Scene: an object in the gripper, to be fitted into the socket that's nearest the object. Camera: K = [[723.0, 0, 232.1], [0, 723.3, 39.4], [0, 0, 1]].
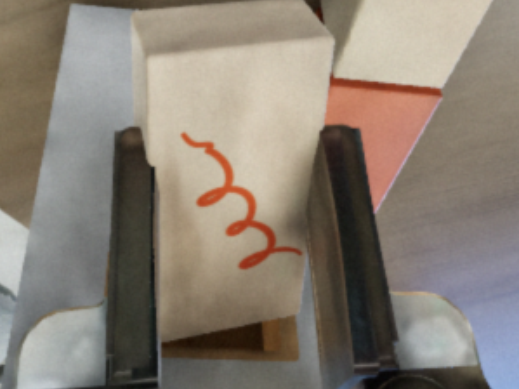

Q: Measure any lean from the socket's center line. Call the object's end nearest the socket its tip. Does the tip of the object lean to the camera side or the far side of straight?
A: It leans to the camera side, by 13°.
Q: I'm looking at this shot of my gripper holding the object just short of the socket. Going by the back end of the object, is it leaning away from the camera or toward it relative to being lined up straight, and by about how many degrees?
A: Away from the camera, 13°
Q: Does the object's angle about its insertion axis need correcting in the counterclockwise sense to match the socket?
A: No.
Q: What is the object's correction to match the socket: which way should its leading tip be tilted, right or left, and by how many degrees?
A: Left, 11 degrees
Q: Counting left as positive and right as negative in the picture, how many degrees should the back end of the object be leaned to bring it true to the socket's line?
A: -11°
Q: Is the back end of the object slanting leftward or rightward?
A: It slants leftward.
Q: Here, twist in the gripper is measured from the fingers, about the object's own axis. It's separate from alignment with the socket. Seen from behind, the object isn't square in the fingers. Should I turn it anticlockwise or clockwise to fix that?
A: clockwise
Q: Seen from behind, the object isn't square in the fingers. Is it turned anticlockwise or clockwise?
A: anticlockwise
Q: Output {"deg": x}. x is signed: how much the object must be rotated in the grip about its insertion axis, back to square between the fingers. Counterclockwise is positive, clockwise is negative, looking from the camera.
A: {"deg": -11}
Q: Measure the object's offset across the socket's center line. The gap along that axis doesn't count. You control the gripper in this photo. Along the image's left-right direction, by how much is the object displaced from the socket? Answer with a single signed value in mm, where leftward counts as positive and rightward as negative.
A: -3 mm
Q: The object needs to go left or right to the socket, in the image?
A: Left
